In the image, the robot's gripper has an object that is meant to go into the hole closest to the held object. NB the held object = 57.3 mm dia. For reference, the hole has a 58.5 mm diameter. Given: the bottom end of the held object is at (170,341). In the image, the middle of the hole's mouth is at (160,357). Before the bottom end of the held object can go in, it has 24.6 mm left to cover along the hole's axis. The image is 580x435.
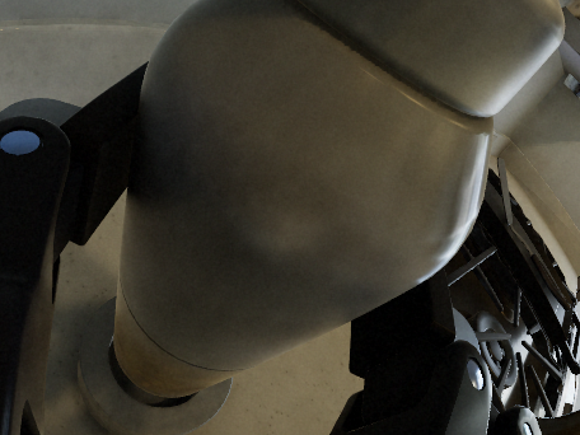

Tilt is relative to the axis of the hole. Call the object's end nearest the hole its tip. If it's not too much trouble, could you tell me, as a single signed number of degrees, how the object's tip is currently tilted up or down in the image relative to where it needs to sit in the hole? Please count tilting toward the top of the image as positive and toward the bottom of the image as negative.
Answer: +10°

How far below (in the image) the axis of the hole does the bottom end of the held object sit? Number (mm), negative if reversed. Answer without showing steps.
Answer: 0.6

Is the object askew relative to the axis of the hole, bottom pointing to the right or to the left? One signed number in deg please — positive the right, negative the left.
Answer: 5

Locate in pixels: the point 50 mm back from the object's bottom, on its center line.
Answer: (192,311)

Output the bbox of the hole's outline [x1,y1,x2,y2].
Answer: [108, 311, 208, 407]

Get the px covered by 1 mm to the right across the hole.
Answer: 1.7

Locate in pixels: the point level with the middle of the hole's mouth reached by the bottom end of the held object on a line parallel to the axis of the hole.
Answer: (159,357)
